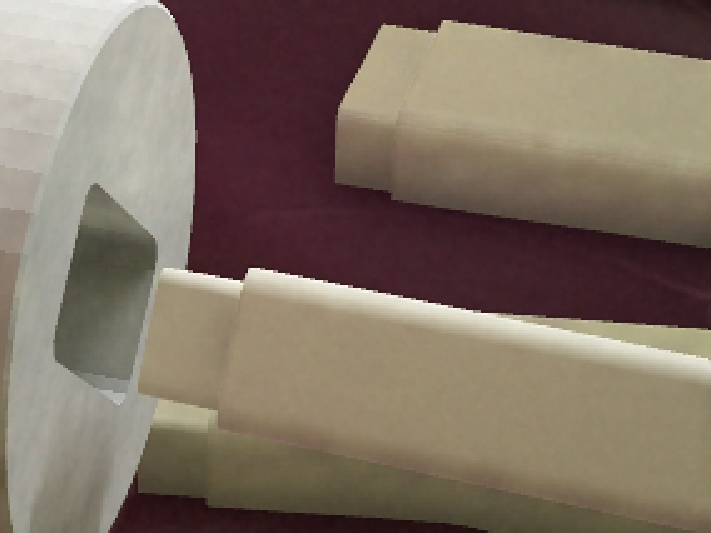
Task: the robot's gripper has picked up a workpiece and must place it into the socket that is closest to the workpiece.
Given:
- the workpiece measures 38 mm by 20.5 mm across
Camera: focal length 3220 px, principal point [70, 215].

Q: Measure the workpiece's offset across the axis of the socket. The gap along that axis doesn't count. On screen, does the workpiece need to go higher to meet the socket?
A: Yes
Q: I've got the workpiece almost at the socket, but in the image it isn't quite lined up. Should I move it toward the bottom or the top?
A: top
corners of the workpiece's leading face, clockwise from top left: [161, 266], [216, 276], [193, 394], [135, 394]
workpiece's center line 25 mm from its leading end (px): [365, 372]
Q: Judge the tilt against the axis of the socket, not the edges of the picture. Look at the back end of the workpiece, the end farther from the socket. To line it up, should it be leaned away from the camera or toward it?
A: Toward it
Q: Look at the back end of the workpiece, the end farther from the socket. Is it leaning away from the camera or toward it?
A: Away
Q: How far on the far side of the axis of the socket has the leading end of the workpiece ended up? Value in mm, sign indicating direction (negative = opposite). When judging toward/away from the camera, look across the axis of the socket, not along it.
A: -0.3
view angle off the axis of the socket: 75°
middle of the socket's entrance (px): [107, 297]
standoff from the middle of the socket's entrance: 10.2 mm
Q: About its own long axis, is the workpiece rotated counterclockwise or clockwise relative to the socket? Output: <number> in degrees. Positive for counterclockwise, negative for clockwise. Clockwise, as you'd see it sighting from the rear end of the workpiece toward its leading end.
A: +9
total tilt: 2°
